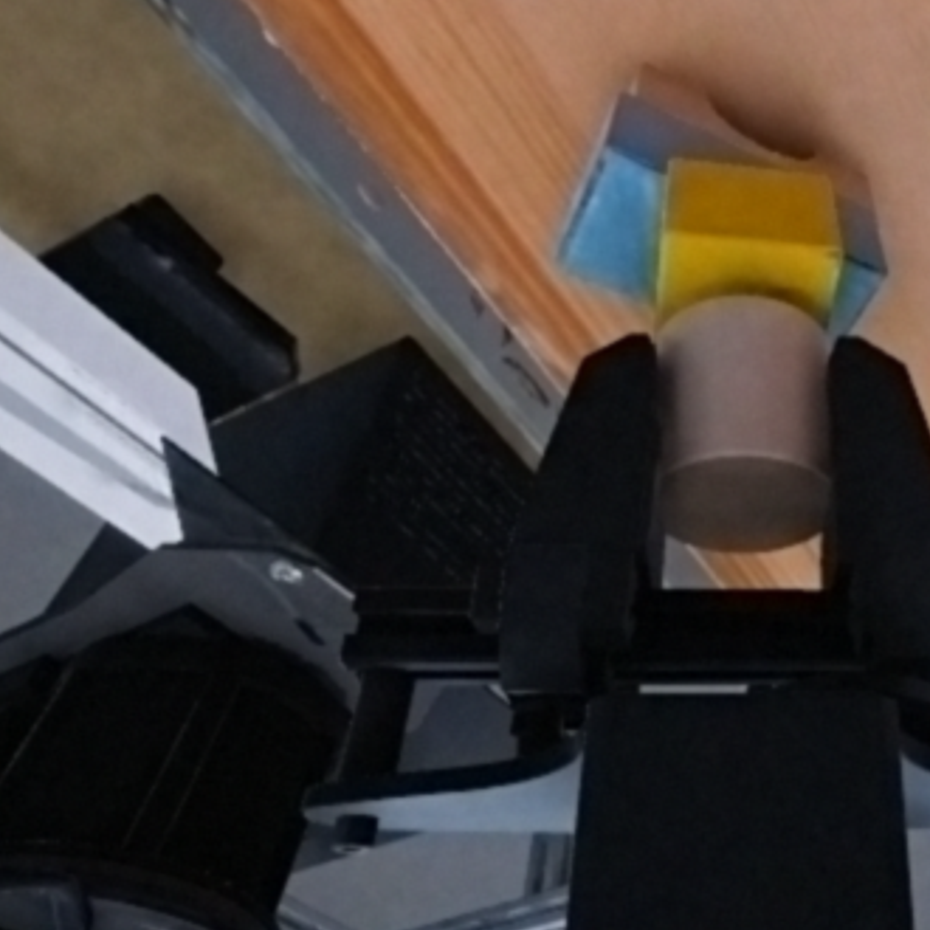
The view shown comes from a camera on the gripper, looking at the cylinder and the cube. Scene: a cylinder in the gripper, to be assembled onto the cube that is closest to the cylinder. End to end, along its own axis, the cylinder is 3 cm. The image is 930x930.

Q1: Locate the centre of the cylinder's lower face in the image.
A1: [742, 351]

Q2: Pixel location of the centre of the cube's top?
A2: [743, 317]

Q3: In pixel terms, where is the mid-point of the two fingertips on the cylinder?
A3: [743, 382]

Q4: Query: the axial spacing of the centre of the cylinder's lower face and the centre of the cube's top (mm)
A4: 5.4

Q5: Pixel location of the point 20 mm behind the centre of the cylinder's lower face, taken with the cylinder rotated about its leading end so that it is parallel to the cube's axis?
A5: [743, 429]

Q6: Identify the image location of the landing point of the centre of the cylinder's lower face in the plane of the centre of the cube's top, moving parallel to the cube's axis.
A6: [741, 333]

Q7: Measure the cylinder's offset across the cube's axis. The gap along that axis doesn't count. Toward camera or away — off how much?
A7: 3.2 mm away from the camera.

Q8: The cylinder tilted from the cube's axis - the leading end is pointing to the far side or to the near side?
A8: near side

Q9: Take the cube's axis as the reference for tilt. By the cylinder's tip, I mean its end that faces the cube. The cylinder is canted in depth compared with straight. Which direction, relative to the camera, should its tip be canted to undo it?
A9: Away from the camera

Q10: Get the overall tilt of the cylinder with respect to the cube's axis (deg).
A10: 14.4
